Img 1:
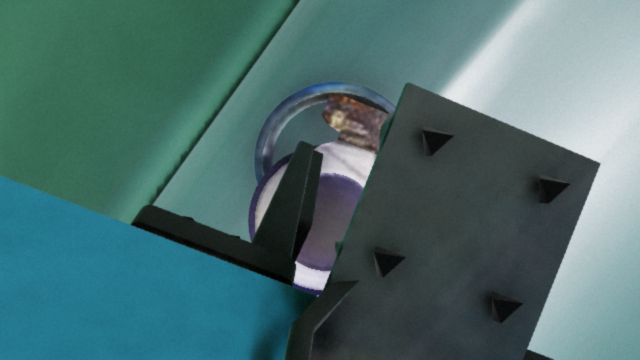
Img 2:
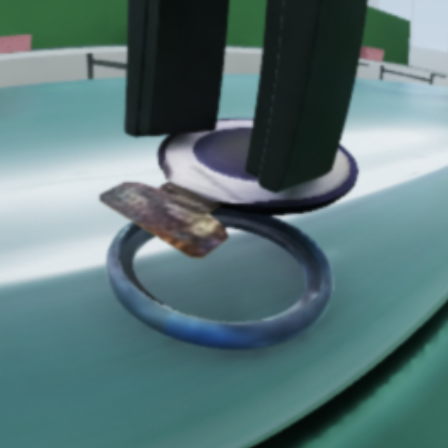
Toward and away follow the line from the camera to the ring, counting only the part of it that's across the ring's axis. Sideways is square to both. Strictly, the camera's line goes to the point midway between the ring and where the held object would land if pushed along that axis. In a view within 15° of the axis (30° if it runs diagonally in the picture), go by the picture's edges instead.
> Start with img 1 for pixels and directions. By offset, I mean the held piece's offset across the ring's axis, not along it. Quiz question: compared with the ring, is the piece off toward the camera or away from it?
Away from it
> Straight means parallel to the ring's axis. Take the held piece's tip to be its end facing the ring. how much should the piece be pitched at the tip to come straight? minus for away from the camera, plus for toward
+7°
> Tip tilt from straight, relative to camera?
7° away from the camera.
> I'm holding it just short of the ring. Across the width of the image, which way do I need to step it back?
To the right.
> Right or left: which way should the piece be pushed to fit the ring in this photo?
It should be pushed to the right.
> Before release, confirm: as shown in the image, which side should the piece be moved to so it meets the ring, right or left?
Right
